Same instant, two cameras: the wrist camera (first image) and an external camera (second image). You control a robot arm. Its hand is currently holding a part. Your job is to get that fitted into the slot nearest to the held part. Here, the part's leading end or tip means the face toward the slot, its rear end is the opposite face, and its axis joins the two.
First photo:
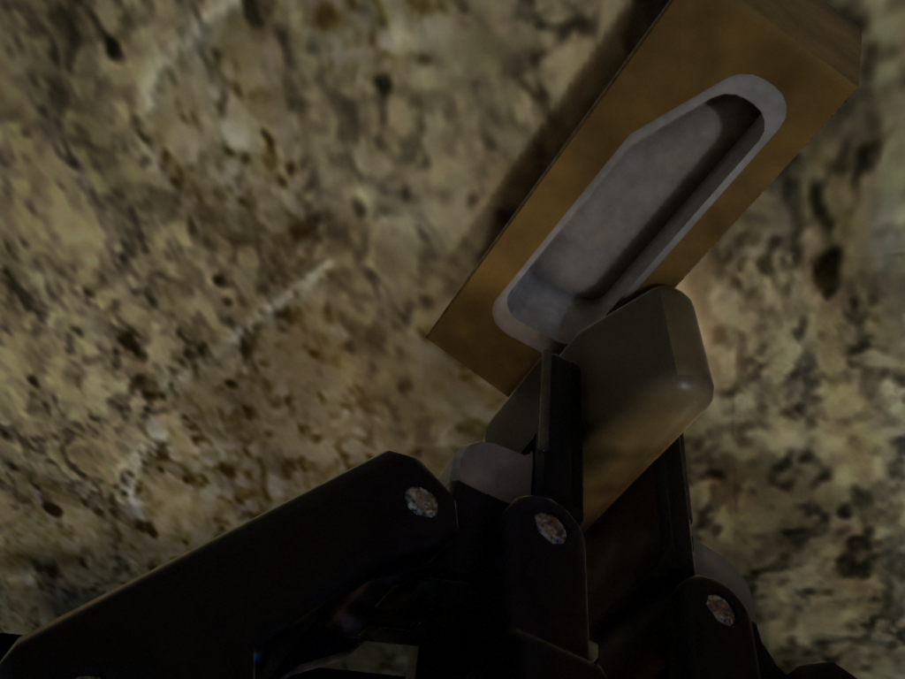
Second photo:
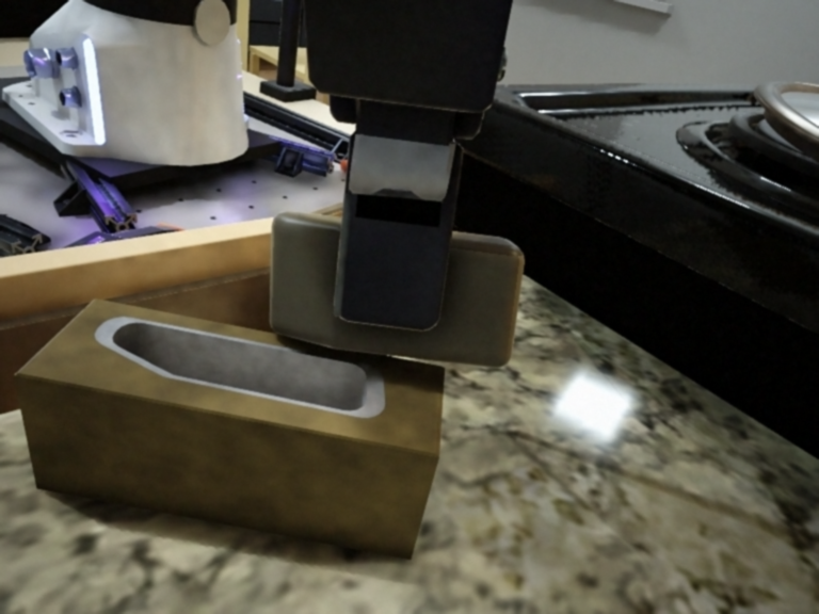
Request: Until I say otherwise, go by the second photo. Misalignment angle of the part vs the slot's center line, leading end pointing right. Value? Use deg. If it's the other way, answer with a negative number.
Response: +3
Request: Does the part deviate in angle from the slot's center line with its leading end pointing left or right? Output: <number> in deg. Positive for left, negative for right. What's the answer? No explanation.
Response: -3
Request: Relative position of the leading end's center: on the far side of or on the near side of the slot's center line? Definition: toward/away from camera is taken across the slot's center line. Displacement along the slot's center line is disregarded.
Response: far side
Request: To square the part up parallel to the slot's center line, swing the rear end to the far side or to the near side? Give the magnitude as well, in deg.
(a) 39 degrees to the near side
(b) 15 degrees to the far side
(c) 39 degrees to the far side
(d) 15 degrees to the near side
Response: d
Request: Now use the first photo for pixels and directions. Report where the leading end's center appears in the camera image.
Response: (573, 385)
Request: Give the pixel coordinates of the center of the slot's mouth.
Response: (623, 222)
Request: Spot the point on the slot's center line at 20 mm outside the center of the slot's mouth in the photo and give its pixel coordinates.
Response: (597, 278)
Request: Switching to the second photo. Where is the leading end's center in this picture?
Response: (386, 348)
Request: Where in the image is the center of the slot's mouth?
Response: (239, 364)
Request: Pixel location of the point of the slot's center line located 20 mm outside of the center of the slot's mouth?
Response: (242, 283)
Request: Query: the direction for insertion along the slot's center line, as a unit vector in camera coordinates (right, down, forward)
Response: [-0.17, 0.84, 0.52]
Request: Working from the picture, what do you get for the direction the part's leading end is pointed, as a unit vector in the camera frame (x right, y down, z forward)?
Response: [-0.10, 0.95, 0.29]
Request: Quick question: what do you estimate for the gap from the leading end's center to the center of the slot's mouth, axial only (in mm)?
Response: 3.6
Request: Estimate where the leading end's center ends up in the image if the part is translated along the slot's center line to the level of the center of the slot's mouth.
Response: (384, 360)
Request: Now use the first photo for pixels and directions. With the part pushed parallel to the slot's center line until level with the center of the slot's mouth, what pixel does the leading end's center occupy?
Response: (577, 374)
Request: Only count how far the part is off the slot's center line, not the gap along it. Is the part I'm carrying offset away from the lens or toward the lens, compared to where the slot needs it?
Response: It's offset away from the lens.
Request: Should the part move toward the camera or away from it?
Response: toward
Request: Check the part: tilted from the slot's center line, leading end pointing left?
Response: yes
